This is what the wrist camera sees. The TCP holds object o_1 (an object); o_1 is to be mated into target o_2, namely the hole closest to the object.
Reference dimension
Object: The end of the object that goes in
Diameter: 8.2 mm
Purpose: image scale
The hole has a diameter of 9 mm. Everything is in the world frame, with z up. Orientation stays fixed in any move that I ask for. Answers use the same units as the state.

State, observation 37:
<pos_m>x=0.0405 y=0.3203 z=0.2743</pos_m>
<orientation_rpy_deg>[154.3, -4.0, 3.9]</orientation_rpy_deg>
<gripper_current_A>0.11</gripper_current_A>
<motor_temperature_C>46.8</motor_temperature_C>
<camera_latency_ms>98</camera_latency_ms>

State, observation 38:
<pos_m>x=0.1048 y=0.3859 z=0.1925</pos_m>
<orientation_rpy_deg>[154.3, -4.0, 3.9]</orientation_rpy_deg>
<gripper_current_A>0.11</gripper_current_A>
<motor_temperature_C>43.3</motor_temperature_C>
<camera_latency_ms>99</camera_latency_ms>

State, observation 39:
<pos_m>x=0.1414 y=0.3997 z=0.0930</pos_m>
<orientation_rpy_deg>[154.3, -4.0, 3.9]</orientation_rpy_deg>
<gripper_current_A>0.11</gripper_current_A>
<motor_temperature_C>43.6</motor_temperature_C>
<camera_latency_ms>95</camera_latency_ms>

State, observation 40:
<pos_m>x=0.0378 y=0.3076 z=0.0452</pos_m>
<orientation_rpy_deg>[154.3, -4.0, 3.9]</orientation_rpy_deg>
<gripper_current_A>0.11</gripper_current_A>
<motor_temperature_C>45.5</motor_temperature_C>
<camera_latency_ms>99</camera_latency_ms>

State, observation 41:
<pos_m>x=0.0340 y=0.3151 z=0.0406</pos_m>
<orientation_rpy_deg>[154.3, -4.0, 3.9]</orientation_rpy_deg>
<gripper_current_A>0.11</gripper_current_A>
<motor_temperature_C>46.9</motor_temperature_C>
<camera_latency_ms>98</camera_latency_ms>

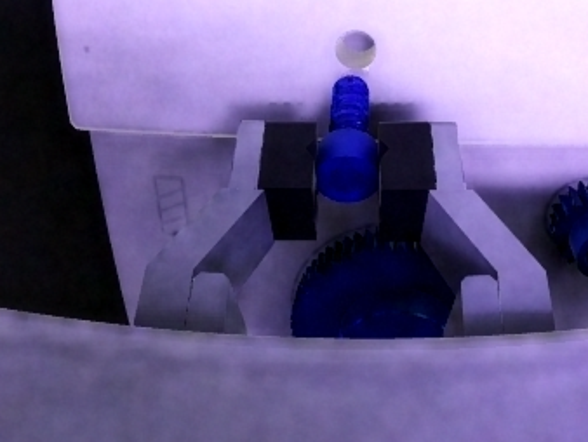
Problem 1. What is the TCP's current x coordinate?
0.0340 m
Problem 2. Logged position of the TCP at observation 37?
x=0.0405 y=0.3203 z=0.2743
